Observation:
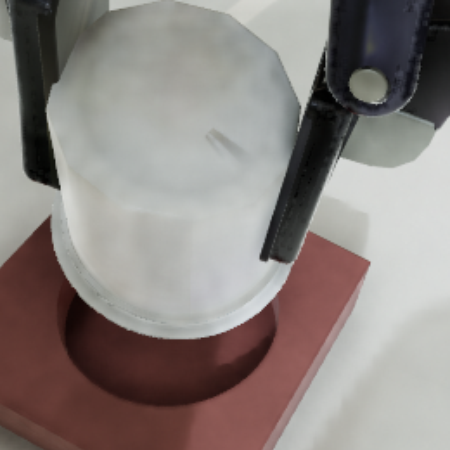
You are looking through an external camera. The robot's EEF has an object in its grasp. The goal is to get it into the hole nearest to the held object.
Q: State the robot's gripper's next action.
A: Tilt the object's rear end 14° away from the viewer, pivoting on its bottom. Shift the object 3.4 mm to the left and 6.1 mm toward the viewer. Then guide it straight in.
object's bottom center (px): (179, 224)
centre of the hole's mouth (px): (171, 305)
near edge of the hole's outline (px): (179, 405)
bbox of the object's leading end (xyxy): [52, 117, 296, 340]
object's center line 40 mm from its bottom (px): (179, 125)
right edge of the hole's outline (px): (278, 296)
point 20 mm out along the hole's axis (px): (166, 258)
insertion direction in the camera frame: [-0.15, 0.46, 0.87]
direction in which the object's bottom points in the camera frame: [-0.21, 0.24, 0.95]
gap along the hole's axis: 23.2 mm
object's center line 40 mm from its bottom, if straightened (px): (168, 75)
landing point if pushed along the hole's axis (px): (183, 282)
